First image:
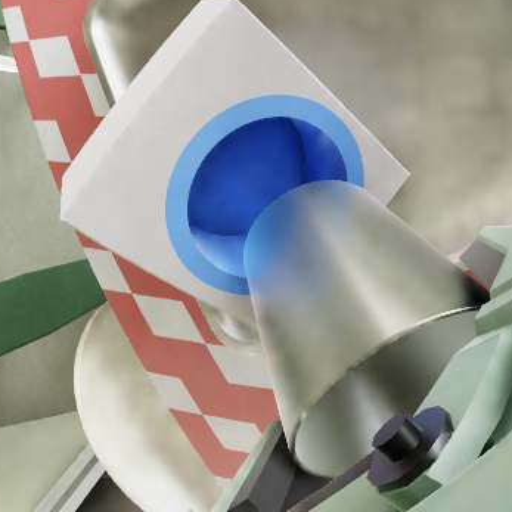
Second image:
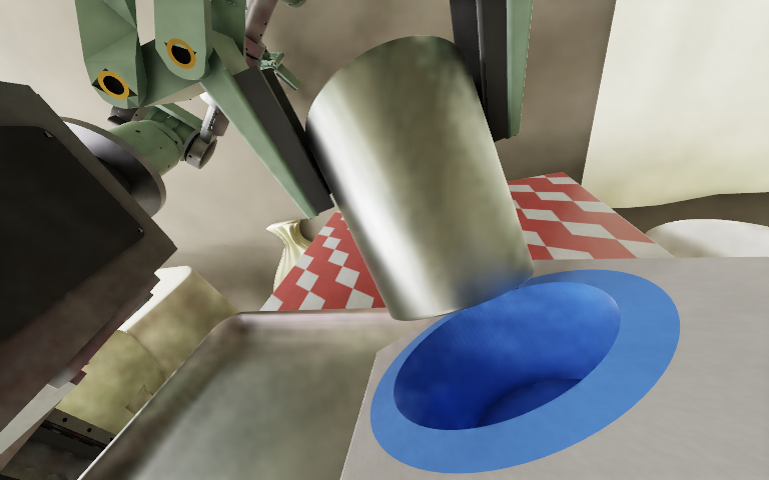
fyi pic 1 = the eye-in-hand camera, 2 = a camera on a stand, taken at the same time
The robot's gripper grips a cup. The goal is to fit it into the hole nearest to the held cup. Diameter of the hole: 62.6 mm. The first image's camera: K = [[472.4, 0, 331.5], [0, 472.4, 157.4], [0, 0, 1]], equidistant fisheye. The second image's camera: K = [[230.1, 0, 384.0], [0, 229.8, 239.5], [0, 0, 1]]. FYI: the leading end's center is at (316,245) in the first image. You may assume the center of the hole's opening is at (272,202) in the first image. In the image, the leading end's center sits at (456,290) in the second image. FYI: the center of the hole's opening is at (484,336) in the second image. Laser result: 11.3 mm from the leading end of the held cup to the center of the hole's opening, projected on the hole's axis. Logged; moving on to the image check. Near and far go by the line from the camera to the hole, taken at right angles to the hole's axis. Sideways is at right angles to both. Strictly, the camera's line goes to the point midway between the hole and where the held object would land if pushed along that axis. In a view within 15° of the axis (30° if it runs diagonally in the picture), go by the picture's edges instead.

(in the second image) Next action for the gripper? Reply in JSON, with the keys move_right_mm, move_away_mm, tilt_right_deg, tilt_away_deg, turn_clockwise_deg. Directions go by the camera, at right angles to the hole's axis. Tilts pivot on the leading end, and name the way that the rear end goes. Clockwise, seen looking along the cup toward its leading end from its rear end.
{"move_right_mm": -0.3, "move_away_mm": -19.2, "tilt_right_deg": -10, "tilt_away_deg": 0, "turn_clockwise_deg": 0}
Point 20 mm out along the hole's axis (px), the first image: (296,225)
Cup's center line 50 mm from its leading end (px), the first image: (376,342)
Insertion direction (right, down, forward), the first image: [-0.49, -0.29, 0.82]
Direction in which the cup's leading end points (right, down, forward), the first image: [-0.37, -0.41, 0.83]
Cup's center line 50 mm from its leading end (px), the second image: (408,173)
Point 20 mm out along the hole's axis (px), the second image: (447,277)
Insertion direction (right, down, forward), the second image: [0.51, 0.85, -0.12]
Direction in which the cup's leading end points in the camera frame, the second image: [0.36, 0.93, -0.10]
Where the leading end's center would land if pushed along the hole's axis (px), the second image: (473,317)
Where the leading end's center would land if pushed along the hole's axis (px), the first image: (302,232)
